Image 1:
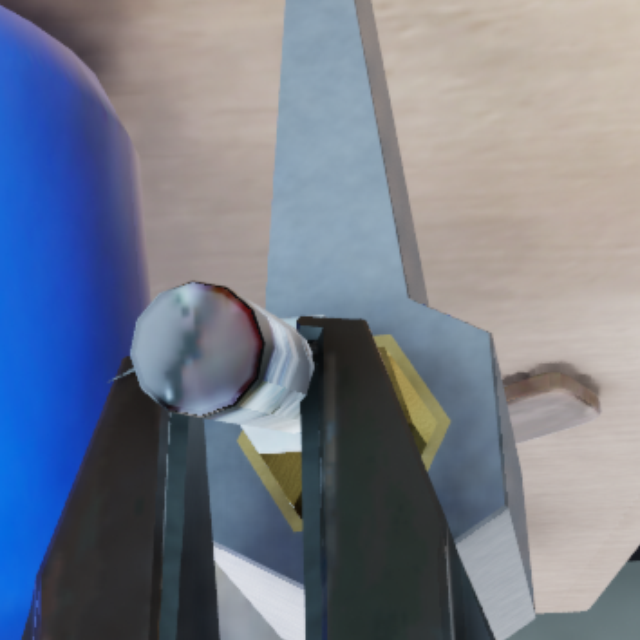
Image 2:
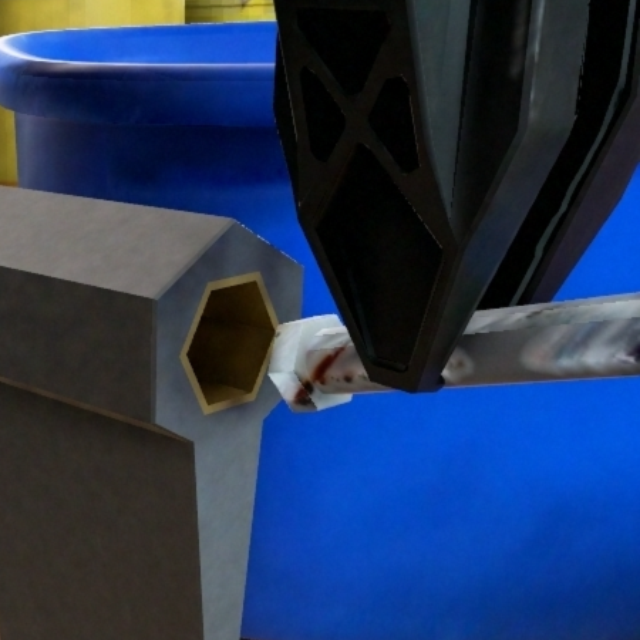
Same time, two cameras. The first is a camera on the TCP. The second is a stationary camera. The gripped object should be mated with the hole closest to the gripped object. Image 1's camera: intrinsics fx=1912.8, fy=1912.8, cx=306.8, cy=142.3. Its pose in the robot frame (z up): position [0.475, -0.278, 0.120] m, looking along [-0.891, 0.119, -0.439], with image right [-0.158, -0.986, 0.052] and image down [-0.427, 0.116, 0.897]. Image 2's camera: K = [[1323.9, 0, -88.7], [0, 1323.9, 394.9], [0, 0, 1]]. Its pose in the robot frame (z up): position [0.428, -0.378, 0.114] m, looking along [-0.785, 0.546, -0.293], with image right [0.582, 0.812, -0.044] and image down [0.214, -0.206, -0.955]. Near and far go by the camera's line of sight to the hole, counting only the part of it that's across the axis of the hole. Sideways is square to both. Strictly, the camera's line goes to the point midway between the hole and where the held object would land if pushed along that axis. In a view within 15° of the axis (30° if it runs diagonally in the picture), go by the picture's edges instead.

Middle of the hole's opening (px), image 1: [343, 431]
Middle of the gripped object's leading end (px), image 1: [297, 385]
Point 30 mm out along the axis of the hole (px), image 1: [281, 302]
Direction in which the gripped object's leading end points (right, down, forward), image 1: [0.11, 0.17, 0.98]
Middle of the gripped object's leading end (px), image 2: [300, 364]
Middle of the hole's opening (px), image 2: [232, 343]
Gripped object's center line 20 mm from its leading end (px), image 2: [451, 351]
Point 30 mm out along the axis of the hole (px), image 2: [461, 397]
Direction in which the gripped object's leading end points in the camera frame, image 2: [-0.53, 0.05, 0.85]
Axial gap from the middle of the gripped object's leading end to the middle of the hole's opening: 8.1 mm
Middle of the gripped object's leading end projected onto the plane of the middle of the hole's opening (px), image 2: [245, 351]
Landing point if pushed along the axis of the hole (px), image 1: [313, 416]
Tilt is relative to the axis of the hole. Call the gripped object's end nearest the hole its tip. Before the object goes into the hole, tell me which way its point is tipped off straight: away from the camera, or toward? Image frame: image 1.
Away
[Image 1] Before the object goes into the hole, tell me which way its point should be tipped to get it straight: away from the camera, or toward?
Toward
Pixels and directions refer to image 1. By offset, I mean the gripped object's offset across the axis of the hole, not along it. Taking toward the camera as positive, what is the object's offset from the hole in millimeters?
-2.3 mm
